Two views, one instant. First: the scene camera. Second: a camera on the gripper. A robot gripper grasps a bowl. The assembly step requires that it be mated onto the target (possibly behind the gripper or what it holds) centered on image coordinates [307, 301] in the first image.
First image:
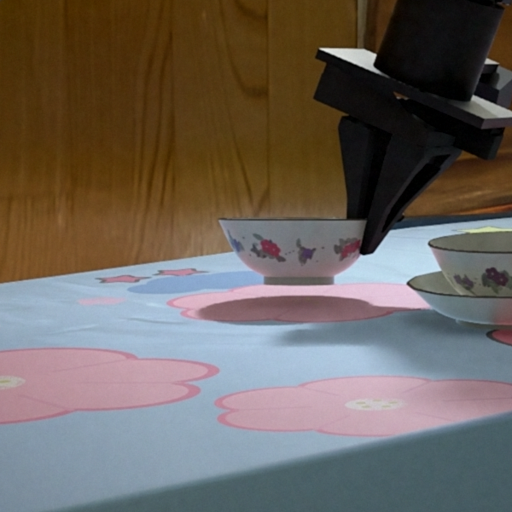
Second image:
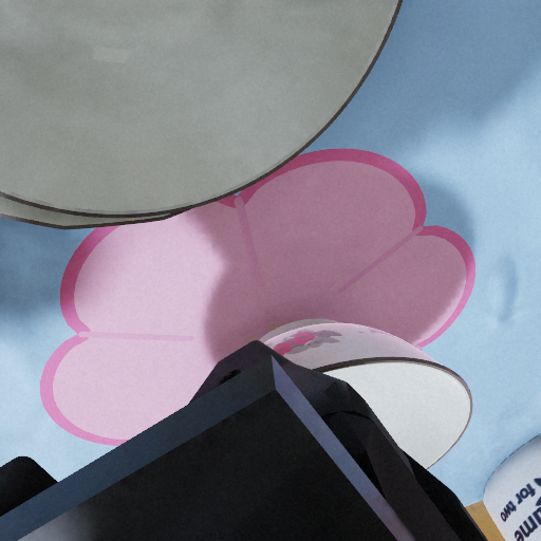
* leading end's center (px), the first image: [299, 284]
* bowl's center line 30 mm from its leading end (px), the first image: [299, 231]
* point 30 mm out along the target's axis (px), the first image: [305, 248]
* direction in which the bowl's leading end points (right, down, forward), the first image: [0.00, 1.00, 0.03]
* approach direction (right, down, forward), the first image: [0.02, 0.99, 0.13]
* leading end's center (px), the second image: [300, 357]
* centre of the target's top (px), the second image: [274, 342]
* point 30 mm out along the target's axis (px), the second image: [303, 408]
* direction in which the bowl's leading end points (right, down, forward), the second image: [-0.22, -0.69, 0.69]
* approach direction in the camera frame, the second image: [-0.30, -0.62, 0.72]
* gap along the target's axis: 10 mm
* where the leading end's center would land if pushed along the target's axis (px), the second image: [290, 336]
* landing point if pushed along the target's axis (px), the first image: [299, 302]

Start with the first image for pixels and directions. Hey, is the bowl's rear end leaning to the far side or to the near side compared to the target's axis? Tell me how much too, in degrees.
far side, 6°

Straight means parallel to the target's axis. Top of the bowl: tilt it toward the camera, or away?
Toward

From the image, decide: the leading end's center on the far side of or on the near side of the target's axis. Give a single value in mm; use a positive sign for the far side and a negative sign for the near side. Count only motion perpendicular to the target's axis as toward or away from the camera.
-4

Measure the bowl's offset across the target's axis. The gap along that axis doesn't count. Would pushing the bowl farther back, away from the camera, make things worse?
No

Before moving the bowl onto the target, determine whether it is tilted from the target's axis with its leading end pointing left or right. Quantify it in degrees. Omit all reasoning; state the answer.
left, 2°

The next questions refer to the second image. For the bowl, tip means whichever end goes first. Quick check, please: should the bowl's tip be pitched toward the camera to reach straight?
No

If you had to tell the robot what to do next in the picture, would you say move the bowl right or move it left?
I'd say move it left.

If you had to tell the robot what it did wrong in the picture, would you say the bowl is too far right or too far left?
I'd say it's too far right.
